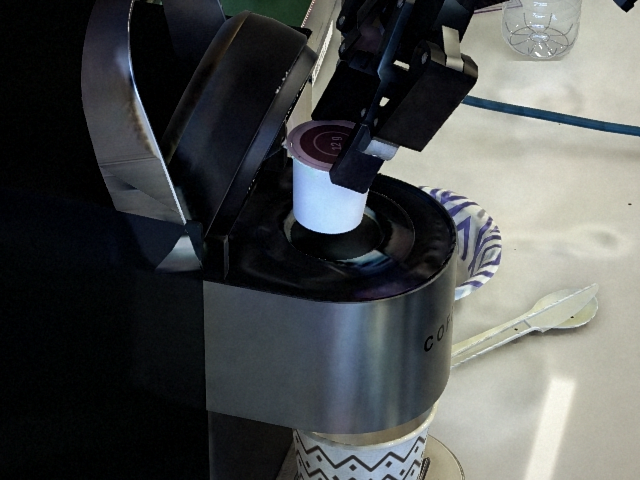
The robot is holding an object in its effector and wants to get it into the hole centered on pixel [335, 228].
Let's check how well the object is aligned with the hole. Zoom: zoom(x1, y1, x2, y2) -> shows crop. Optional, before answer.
zoom(230, 70, 430, 270)
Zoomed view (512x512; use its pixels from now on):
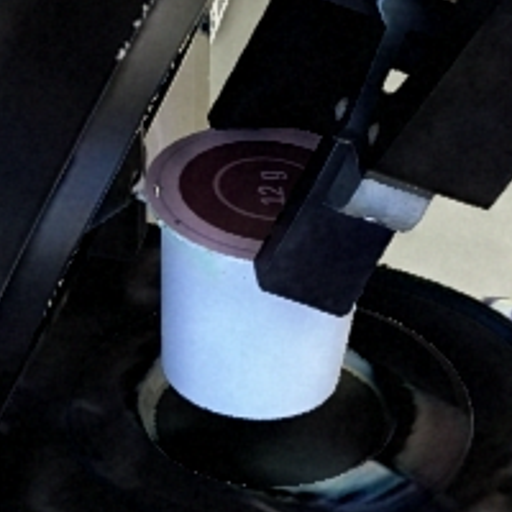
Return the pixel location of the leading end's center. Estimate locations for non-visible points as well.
(249, 369)
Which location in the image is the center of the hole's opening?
(269, 405)
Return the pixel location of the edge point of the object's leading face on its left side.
(160, 362)
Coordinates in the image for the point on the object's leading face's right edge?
(338, 377)
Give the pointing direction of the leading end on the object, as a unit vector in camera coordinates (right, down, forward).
[-0.09, 0.81, 0.58]
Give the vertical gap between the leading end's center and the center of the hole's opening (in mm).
10
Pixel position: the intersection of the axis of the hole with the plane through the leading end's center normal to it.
(270, 365)
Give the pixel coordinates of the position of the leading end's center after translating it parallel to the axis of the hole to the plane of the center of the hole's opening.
(249, 409)
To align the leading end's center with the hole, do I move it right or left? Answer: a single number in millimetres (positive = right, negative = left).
4
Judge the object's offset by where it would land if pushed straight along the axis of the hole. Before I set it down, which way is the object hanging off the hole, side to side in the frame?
Left
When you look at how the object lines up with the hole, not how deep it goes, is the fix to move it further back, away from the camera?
Yes
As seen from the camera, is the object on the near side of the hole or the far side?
near
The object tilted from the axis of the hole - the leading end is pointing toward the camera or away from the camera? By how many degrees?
1° toward
